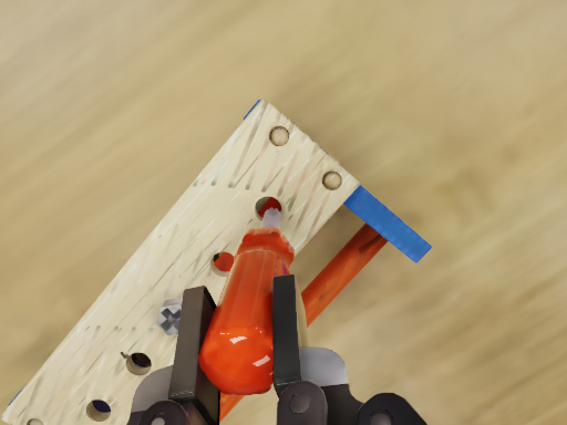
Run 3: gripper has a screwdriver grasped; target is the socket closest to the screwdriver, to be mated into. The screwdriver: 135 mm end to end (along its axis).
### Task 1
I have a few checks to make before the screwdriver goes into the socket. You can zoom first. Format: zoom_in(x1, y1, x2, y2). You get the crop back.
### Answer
zoom_in(210, 120, 330, 240)
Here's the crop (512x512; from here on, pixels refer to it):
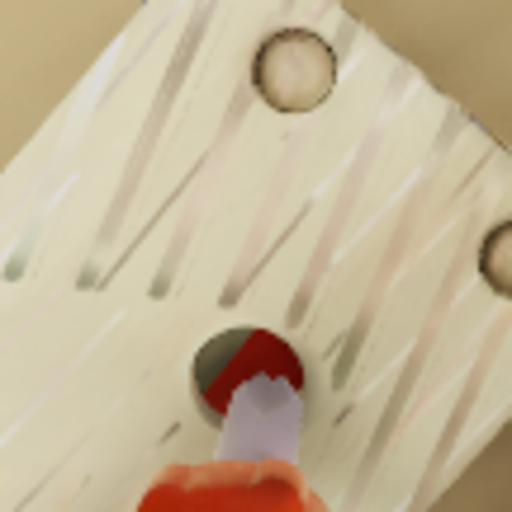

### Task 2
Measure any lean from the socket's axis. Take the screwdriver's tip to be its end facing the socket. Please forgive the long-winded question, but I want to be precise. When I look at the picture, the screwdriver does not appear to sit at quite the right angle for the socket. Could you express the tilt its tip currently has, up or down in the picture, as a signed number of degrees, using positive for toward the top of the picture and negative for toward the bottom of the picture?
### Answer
+8°

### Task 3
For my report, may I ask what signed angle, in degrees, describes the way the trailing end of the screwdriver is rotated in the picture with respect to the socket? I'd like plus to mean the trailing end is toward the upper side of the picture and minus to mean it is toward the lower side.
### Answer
-8°

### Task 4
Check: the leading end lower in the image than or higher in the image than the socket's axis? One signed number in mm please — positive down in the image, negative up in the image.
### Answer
0.5

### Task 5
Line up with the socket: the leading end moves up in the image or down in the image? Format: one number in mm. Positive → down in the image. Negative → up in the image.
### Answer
-0.5
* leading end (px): [270, 389]
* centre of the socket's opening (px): [246, 382]
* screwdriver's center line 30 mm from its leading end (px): [253, 473]
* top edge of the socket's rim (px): [246, 326]
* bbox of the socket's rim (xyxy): [189, 327, 303, 436]
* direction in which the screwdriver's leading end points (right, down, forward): [0.04, -0.32, 0.94]
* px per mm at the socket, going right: 7.8

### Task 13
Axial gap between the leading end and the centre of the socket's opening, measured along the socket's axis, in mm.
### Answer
Can't tell exactly from nearly end-on: about 0 to 10 mm. A look from the side would help.
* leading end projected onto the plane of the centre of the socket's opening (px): [270, 386]
